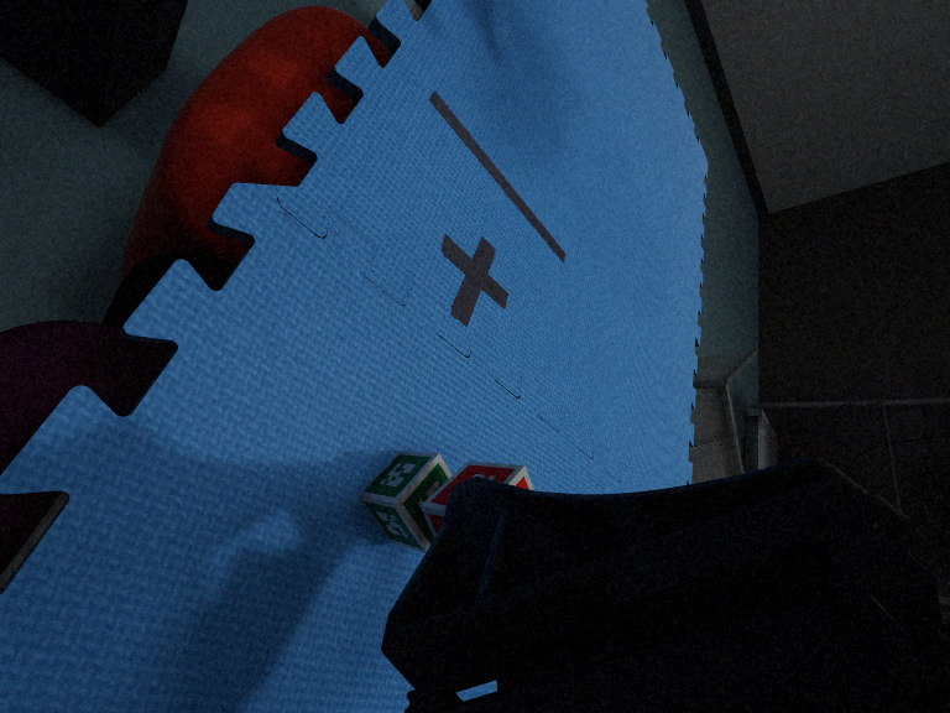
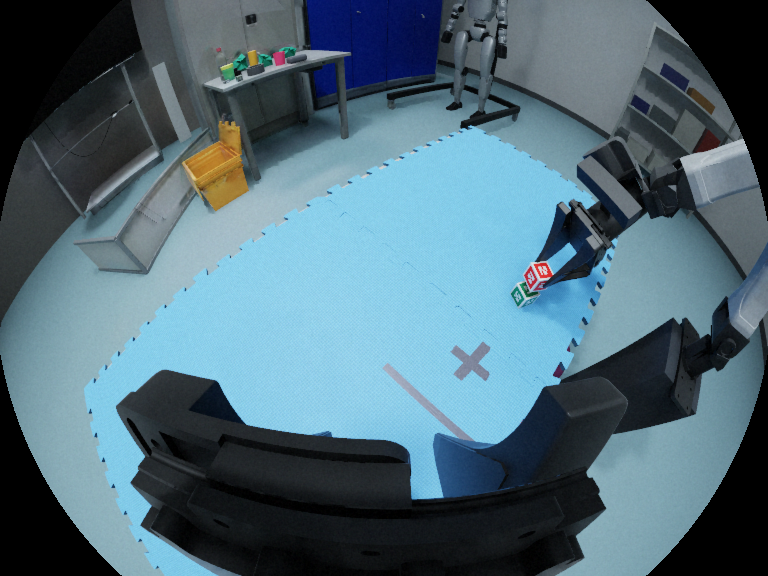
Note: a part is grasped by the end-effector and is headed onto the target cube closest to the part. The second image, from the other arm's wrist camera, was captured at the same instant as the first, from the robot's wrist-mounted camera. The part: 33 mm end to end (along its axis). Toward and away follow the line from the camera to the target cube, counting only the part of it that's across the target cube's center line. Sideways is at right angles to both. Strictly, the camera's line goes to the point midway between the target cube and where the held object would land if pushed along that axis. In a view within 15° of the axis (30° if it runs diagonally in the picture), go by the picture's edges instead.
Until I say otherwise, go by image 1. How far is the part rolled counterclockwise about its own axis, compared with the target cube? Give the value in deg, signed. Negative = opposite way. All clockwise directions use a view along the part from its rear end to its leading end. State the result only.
-9

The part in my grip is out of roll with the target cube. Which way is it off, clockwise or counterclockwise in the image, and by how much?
Clockwise, by 9°.

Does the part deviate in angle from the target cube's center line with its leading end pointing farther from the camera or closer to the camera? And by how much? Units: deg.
closer, 1 degree

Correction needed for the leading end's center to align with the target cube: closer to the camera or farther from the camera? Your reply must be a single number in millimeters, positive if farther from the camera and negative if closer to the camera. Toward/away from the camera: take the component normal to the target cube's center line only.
0.5

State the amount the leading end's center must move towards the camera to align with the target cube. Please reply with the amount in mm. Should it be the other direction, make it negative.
-0.5
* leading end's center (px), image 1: (458, 512)
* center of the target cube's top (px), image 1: (434, 502)
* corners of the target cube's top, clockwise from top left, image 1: (439, 452), (469, 501), (430, 555), (394, 503)
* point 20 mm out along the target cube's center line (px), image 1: (464, 508)
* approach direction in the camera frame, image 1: [-0.72, 0.12, 0.69]
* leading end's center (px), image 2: (534, 282)
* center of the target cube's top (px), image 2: (528, 288)
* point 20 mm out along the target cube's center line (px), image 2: (534, 282)
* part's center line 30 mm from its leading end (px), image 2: (542, 271)
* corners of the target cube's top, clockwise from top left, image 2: (516, 283), (531, 278), (540, 294), (526, 300)
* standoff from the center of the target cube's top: 17.8 mm
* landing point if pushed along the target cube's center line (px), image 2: (529, 288)
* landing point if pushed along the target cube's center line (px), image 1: (433, 507)
